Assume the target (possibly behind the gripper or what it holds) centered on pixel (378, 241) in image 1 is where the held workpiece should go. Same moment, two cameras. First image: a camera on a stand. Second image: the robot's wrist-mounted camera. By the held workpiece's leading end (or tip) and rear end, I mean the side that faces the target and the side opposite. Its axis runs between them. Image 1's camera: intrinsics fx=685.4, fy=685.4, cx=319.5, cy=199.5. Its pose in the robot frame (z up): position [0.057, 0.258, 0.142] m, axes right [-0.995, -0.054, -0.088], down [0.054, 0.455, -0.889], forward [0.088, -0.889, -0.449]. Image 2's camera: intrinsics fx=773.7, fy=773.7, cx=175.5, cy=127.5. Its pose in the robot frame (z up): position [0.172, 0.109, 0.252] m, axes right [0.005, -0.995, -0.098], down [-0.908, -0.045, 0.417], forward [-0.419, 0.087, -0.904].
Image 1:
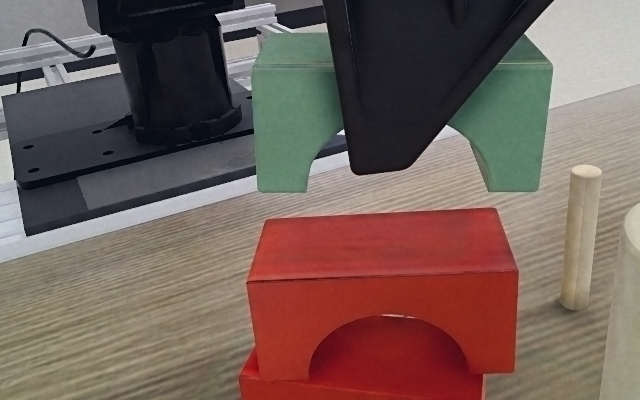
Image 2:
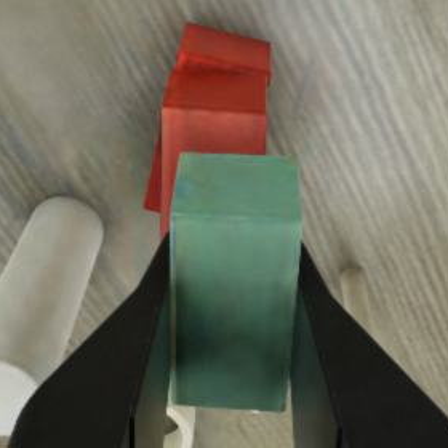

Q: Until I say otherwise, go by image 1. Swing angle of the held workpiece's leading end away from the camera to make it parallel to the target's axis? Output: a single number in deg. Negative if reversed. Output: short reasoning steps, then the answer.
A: If it were straight, the held workpiece would be seen about 66° from end-on
It's seen about 66° from end-on
Its rear end leans 66 - 66 = 0°
Answer: 0

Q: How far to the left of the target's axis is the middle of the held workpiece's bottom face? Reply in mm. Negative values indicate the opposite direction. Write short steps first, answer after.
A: Leading end at (393, 166), target at (378, 241)
Gap along the axis ≈ 16.0 mm
Pushed straight on, it lands at (396, 225)
Its miss has a component of 17.9 px to the right
Scale that way ≈ 4.16 px/mm
Offset = 17.9 / 4.16 = 4.3 mm
Answer: -4.3

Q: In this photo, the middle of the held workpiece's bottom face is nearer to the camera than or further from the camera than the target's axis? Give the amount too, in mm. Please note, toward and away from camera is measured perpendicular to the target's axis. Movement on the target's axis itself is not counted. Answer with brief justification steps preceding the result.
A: Image 1: leading end at (393, 166), target at (378, 241)
Image 2: leading end at (234, 249), target at (210, 204)
Let g be the gap along the axis, d the offset away from image 1's camera, and s the offset to the right in image 1
s ≈ 4.3 mm
In image 1 it looks 17.6 mm out along the axis: 0.86 g + 0.51 d - 0.01 s = 17.6
In image 2 it looks 7.8 mm across the axis (right is positive): 1.0 d + 0.07 s = 7.8
Solving: g = 16.1 mm, d = 7.5 mm
Answer: Further, 7.5 mm

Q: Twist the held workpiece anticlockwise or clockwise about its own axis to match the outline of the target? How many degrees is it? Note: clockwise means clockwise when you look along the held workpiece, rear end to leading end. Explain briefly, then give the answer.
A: Across its leading end, its midline runs from (265, 166) to (524, 165)
Matched to the target, that would run from (265, 166) to (524, 165)
So it's rolled about 0°
Answer: 0°

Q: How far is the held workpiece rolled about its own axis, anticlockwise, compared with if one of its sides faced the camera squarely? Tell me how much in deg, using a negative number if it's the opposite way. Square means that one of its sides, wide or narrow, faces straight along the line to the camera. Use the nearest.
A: +3
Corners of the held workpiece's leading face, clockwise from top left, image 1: (272, 143), (511, 141), (539, 193), (257, 194)
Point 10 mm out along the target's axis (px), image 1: (376, 204)
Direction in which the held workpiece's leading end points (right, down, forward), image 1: [0.03, 0.89, 0.45]
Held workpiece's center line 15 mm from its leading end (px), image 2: (233, 285)
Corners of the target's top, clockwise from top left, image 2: (158, 106), (268, 111), (257, 292), (159, 286)
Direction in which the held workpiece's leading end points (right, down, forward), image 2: [0.09, -0.47, 0.88]
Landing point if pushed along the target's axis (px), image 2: (236, 218)
